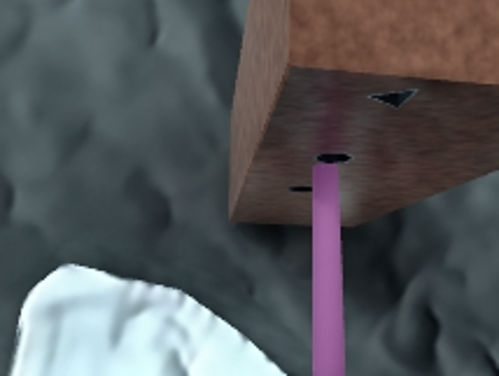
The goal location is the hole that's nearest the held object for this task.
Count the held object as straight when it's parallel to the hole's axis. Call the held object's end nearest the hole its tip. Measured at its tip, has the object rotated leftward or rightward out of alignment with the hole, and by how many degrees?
Leftward, 3°
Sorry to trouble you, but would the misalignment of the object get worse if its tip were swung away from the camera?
No
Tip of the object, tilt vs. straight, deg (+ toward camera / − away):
4°
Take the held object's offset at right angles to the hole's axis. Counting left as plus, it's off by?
1.7 mm
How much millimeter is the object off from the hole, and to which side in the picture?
1.7 mm to the left
